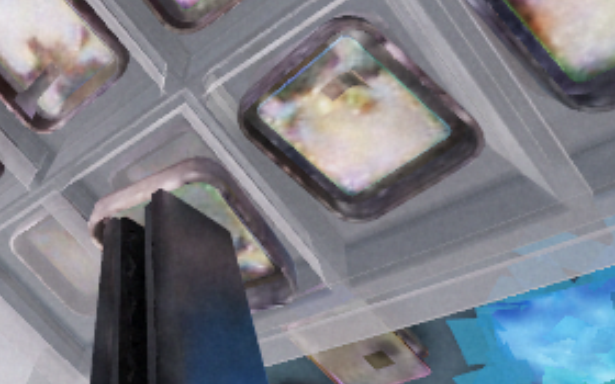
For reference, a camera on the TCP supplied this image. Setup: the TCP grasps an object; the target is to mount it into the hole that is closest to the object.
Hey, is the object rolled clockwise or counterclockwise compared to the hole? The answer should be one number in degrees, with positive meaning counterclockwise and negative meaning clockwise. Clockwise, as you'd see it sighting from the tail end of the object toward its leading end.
-7

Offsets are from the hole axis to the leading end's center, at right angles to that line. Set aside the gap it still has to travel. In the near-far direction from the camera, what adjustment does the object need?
Move it farther from the camera.

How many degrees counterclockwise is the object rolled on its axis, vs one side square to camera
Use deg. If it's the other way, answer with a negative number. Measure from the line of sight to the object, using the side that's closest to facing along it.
+36

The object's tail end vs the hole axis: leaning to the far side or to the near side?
Far side
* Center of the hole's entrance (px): (184, 240)
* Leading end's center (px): (193, 234)
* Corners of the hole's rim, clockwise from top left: (52, 195), (181, 111), (332, 291), (187, 342)
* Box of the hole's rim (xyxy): [52, 111, 332, 342]
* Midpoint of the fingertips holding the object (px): (168, 229)
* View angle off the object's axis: 47 degrees
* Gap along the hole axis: 5.4 mm
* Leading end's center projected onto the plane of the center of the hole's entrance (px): (195, 221)
